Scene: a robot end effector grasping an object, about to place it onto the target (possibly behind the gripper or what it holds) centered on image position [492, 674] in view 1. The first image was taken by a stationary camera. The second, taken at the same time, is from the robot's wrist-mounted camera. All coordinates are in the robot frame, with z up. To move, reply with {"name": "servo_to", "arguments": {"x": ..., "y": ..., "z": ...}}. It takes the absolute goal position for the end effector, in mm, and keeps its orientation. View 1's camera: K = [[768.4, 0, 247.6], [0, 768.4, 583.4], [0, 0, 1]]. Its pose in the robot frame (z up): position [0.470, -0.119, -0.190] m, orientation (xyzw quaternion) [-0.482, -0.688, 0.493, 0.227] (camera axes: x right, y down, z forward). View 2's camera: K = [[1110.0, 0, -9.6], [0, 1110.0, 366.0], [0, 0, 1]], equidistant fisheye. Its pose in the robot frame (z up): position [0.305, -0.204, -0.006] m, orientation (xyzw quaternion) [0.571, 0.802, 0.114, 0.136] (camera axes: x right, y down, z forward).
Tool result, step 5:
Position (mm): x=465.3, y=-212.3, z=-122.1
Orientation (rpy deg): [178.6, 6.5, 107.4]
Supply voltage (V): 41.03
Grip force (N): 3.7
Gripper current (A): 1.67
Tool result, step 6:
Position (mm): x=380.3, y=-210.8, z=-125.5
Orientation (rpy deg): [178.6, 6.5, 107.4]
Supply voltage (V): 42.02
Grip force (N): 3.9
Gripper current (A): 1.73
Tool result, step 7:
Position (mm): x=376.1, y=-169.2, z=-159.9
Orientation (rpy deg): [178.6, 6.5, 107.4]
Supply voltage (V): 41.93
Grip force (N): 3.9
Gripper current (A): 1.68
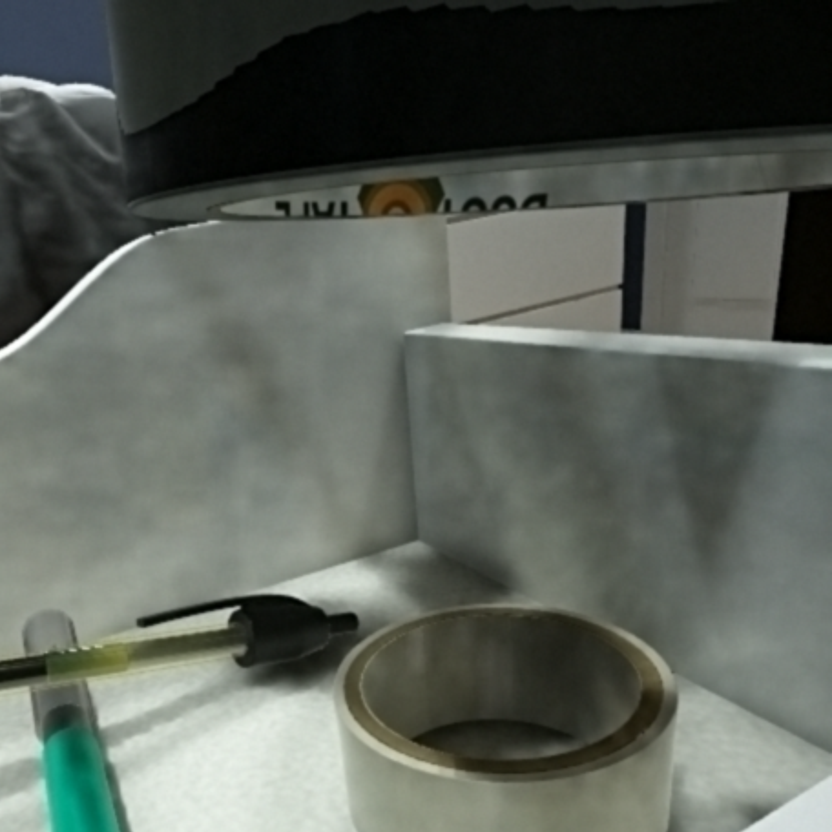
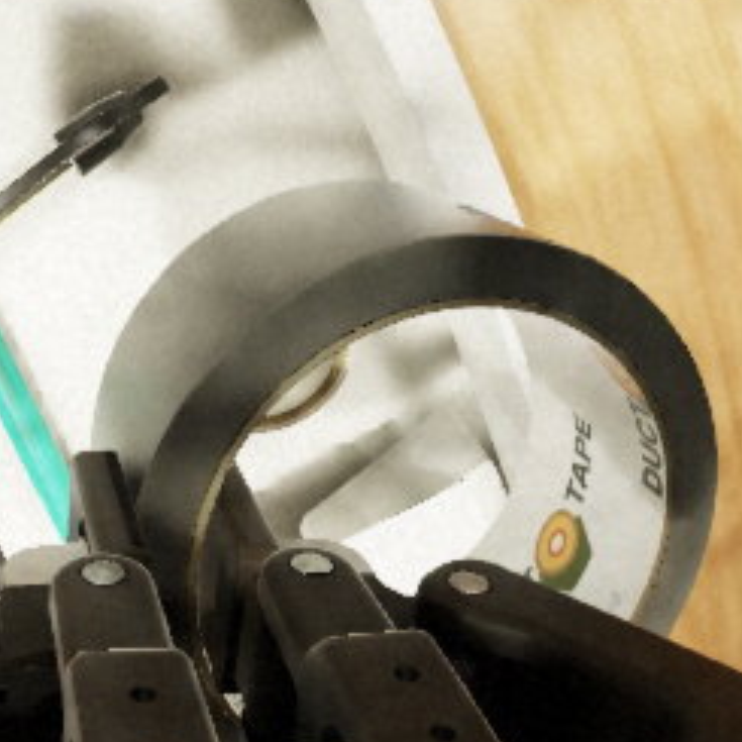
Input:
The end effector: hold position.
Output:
{"name": "servo_to", "arguments": {"x": 376.1, "y": -169.2, "z": -159.9}}
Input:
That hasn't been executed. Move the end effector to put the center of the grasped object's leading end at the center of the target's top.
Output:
{"name": "servo_to", "arguments": {"x": 380.8, "y": -176.5, "z": -222.5}}
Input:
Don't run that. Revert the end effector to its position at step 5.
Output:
{"name": "servo_to", "arguments": {"x": 465.3, "y": -212.3, "z": -122.1}}
